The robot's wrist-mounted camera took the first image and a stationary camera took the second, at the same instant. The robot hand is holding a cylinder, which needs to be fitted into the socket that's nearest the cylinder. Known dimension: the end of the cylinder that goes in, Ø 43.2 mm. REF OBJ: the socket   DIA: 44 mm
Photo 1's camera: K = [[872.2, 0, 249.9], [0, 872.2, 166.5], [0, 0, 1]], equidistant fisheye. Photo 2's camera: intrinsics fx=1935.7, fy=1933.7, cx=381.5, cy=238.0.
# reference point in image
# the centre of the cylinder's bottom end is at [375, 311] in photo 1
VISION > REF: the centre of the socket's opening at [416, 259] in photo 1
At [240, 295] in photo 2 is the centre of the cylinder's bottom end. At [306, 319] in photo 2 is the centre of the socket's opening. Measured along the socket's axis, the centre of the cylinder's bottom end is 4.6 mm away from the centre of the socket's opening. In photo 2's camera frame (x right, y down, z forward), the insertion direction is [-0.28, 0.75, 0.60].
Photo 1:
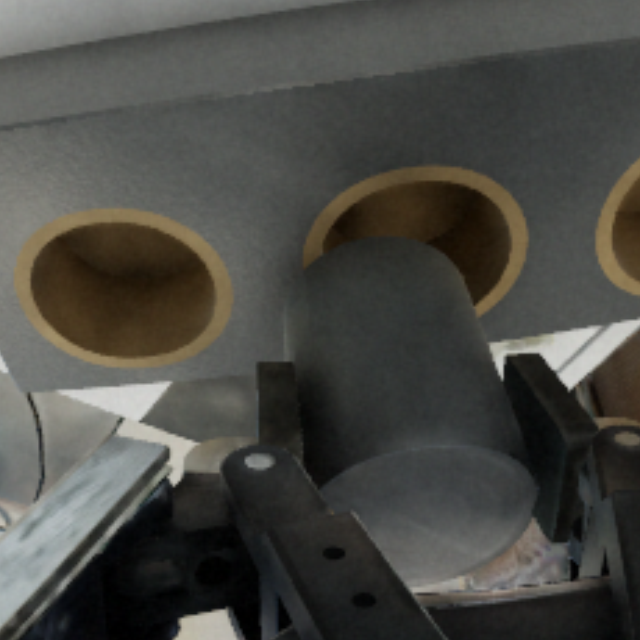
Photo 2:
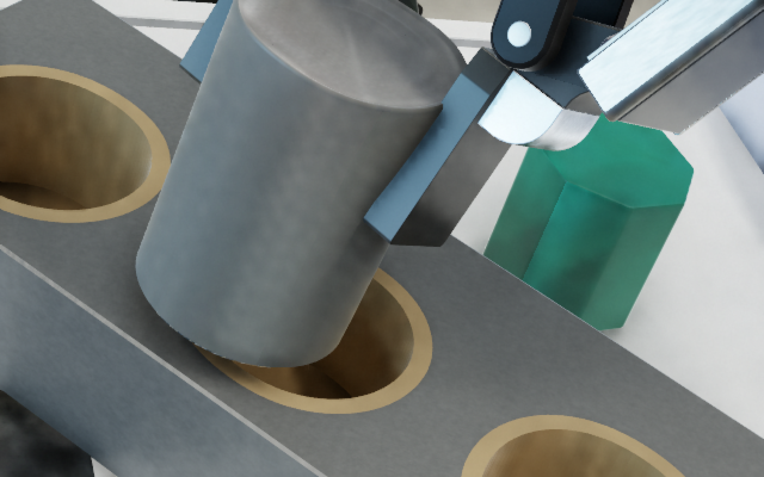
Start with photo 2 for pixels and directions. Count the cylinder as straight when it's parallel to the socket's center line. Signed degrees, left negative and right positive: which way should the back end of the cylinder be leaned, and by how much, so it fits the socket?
-5°
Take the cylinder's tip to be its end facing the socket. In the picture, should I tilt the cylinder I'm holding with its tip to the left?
No
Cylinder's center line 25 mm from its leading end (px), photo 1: [391, 385]
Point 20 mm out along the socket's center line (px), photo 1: [429, 322]
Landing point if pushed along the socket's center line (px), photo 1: [374, 297]
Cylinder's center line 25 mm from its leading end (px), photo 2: [284, 195]
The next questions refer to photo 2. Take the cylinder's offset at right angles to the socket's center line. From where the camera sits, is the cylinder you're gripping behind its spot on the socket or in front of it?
In front
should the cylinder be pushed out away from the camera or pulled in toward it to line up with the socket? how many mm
pushed out away from the camera, 5 mm
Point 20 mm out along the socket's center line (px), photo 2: [333, 243]
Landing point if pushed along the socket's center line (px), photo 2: [234, 312]
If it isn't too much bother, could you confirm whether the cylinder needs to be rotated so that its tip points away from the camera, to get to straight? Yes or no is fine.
Yes
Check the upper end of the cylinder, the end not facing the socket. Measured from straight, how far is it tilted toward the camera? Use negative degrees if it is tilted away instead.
-5°
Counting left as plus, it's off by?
14 mm
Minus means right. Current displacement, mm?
14 mm
